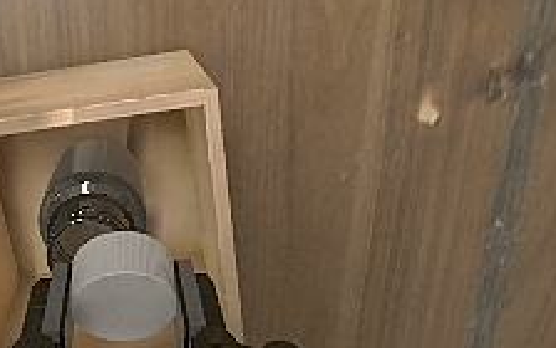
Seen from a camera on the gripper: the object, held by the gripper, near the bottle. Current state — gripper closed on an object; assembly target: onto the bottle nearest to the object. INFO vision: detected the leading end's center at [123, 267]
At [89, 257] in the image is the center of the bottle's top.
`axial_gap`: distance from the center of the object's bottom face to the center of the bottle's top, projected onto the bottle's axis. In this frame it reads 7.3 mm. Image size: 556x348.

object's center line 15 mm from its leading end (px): [123, 300]
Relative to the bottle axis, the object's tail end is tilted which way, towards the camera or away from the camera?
away
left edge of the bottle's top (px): [45, 255]
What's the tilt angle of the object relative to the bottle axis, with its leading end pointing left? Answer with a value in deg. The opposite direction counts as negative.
+2
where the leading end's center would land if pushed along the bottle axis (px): [123, 257]
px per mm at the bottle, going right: 2.7
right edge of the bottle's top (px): [133, 258]
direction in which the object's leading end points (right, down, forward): [-0.05, -0.60, 0.80]
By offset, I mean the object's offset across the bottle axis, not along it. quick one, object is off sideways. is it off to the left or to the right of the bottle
to the right
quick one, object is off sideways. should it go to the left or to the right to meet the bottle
to the left
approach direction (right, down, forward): [-0.04, -0.31, 0.95]
